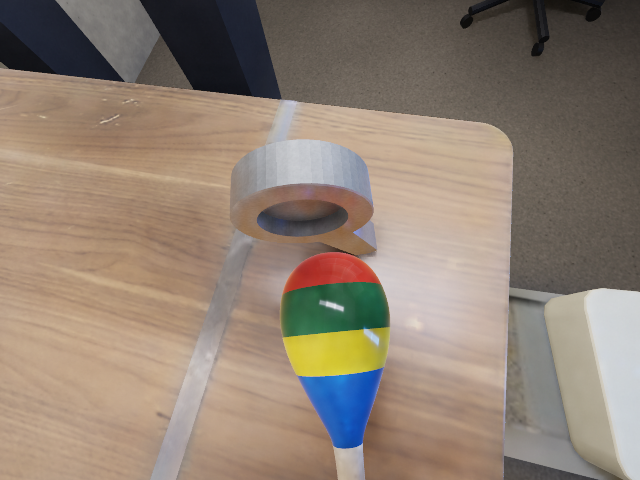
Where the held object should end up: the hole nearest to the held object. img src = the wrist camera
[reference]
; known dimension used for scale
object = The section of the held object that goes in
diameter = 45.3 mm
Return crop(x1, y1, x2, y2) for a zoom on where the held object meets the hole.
crop(210, 90, 600, 480)
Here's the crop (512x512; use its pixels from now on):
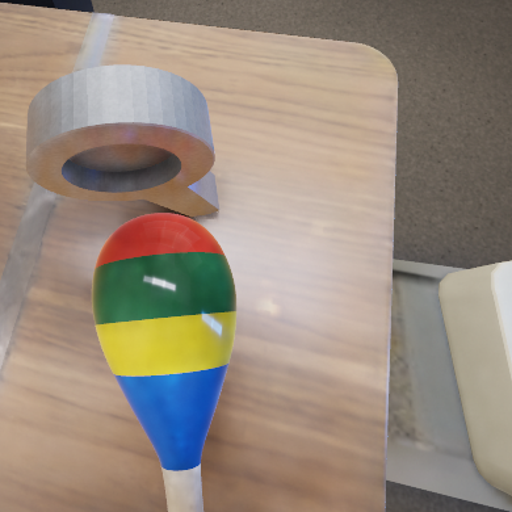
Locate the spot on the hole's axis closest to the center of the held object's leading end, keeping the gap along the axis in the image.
(124, 216)
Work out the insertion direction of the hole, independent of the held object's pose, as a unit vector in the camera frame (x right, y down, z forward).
[-0.07, -0.94, 0.33]
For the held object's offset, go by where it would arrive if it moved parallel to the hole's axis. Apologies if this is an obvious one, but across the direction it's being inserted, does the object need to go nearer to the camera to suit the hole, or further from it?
nearer
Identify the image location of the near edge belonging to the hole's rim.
(117, 144)
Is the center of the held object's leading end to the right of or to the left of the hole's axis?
Right
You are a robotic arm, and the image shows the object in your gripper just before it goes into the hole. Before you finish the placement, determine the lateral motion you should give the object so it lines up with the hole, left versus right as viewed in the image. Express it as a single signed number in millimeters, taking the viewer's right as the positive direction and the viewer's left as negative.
-12.6 mm
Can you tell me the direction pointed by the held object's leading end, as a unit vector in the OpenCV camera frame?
[-0.09, -0.94, 0.32]
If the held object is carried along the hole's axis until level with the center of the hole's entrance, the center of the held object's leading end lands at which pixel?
(151, 173)
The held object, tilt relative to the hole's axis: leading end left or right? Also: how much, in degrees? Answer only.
1° left
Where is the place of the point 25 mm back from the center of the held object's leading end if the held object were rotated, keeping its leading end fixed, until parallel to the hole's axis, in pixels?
(160, 276)
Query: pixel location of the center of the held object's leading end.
(155, 217)
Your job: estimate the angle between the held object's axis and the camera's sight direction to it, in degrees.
75
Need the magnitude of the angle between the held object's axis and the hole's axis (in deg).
1
